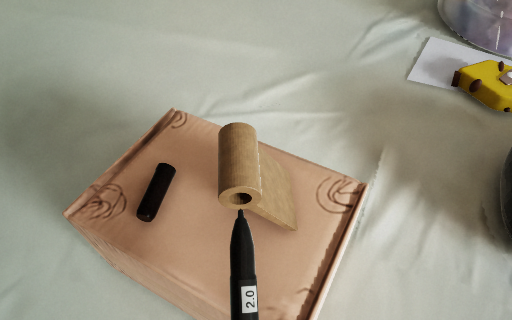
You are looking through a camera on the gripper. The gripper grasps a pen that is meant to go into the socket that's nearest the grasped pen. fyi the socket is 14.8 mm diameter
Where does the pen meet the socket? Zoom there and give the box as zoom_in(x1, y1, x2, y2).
zoom_in(170, 150, 330, 310)
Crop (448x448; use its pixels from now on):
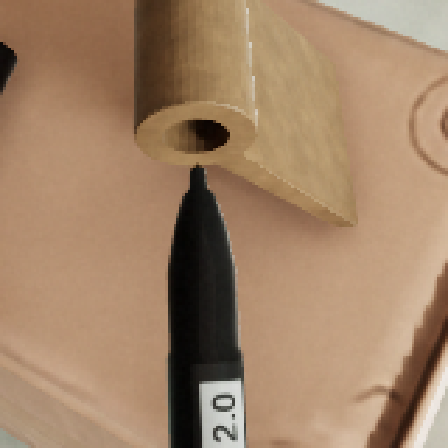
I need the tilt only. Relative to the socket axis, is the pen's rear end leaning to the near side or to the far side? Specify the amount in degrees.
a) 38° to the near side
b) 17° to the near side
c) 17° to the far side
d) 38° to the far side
c
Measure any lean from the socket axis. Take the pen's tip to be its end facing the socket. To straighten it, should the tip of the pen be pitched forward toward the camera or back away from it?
The tip should be pitched back away from the camera.
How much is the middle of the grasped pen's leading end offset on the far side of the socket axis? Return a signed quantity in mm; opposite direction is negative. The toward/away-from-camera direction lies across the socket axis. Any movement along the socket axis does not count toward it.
-7.8
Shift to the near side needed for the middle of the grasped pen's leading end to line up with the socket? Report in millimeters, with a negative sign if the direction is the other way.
-7.8
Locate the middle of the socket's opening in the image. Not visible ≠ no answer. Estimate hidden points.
[196, 136]
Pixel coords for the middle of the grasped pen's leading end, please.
[197, 163]
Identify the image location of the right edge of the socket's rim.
[229, 135]
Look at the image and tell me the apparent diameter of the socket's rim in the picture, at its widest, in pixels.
67
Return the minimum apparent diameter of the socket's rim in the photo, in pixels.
34
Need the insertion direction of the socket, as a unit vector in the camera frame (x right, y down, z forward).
[-0.06, -0.80, 0.60]
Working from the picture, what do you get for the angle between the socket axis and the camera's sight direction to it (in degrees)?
60
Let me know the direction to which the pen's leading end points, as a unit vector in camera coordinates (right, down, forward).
[-0.05, -0.94, 0.34]
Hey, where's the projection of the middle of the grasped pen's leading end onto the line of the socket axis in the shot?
[197, 180]
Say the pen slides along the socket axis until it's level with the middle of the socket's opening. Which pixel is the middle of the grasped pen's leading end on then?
[195, 118]
